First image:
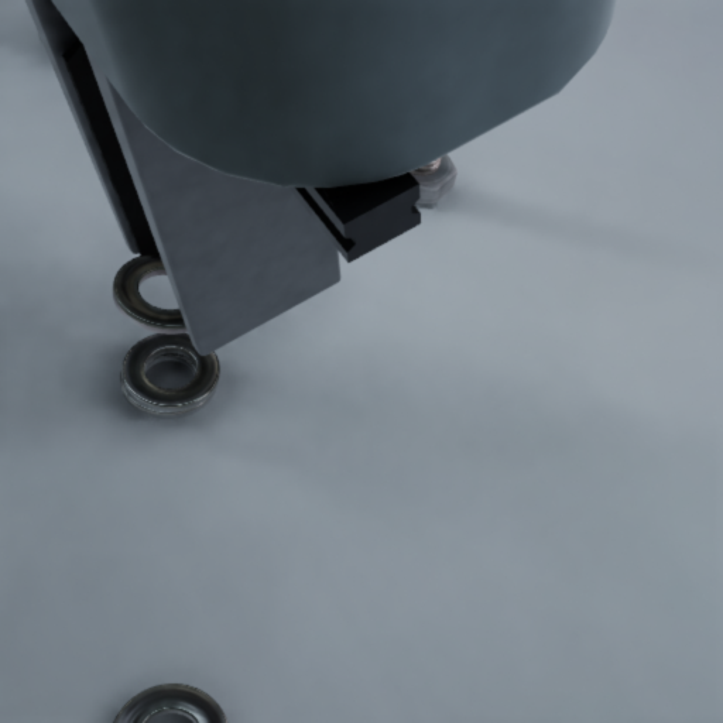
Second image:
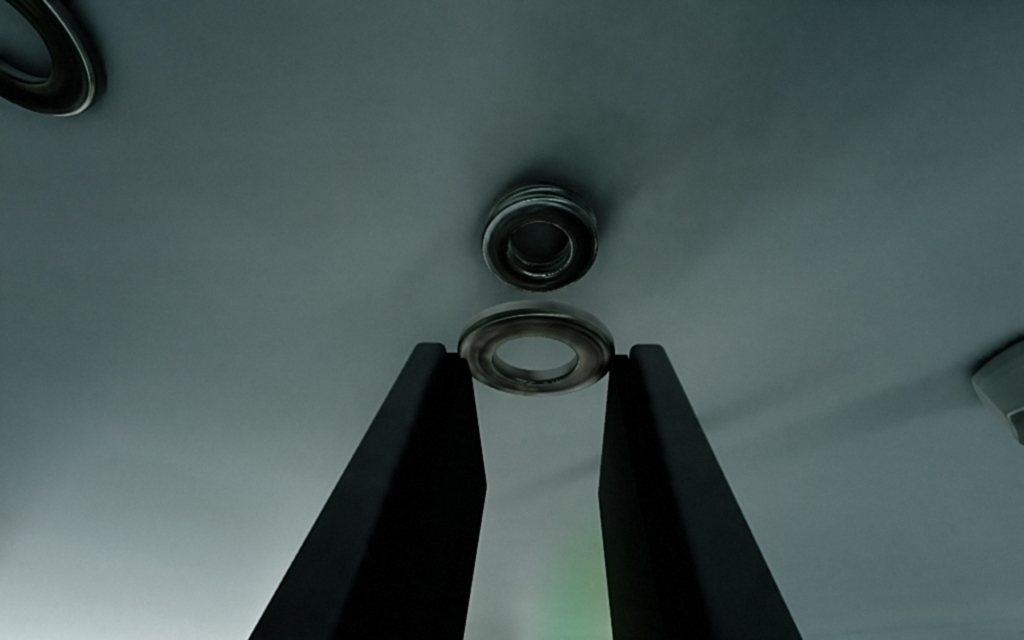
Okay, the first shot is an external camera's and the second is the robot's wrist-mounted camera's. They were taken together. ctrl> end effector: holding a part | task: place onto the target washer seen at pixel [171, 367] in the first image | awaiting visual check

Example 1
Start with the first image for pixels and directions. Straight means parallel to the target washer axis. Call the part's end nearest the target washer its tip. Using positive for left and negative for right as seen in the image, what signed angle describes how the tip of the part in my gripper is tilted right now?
7°
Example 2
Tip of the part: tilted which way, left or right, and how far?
7° to the left
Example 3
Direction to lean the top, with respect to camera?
Toward the camera.
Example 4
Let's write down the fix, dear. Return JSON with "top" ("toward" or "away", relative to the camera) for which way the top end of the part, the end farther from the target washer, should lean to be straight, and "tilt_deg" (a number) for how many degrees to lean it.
{"top": "toward", "tilt_deg": 2}
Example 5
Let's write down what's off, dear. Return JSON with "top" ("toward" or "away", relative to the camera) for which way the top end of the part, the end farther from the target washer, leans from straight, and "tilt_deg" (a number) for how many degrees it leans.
{"top": "away", "tilt_deg": 2}
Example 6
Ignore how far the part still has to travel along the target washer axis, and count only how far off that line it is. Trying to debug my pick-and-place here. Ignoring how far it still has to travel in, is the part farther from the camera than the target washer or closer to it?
Closer
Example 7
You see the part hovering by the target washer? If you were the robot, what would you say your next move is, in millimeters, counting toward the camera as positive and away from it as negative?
-0.8 mm
